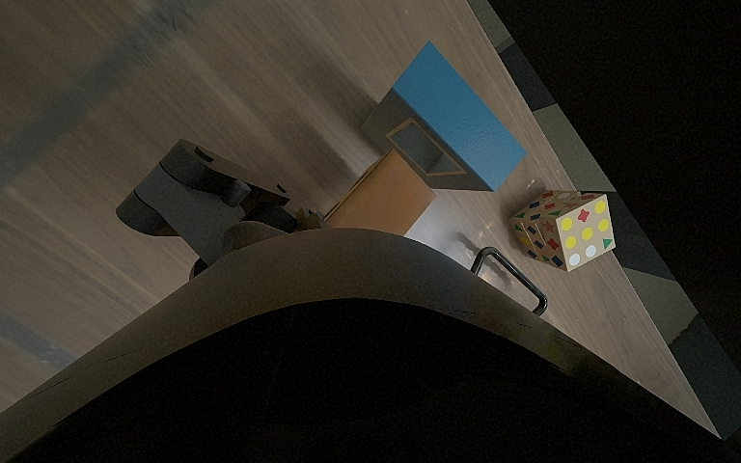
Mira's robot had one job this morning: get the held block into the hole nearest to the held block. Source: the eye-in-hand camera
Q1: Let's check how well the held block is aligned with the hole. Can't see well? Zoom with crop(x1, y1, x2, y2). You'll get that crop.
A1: crop(300, 70, 470, 240)
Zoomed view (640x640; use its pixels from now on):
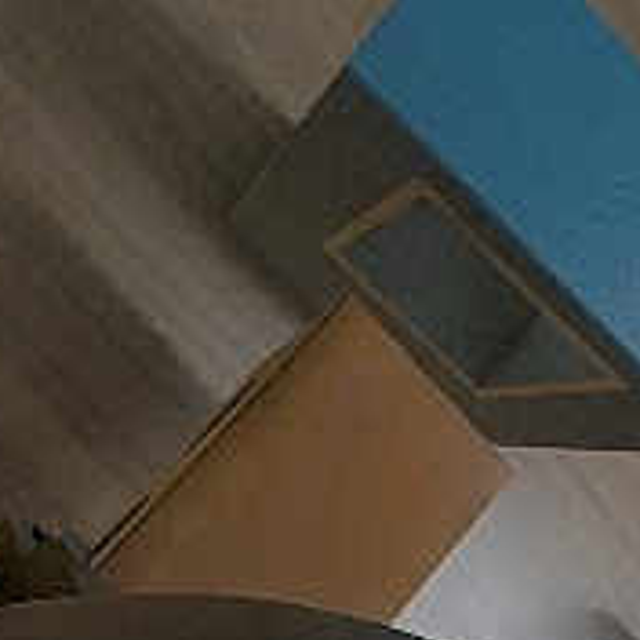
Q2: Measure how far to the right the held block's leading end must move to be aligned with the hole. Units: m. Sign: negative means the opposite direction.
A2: 0.000
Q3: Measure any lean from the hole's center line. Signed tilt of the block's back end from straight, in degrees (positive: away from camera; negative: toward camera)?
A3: -13°
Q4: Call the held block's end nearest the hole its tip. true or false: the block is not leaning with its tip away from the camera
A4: false
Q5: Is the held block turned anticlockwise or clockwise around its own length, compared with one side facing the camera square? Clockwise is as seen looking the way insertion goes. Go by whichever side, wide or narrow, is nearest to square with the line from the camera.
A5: Clockwise
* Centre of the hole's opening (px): (456, 308)
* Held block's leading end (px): (375, 411)
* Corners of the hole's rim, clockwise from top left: (334, 251), (423, 193), (607, 378), (479, 389)
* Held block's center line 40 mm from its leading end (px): (234, 572)
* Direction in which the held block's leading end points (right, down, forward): [0.64, -0.74, 0.20]
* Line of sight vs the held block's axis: 66°
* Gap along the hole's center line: 0.024 m
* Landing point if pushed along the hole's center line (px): (458, 308)
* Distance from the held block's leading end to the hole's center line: 0.001 m
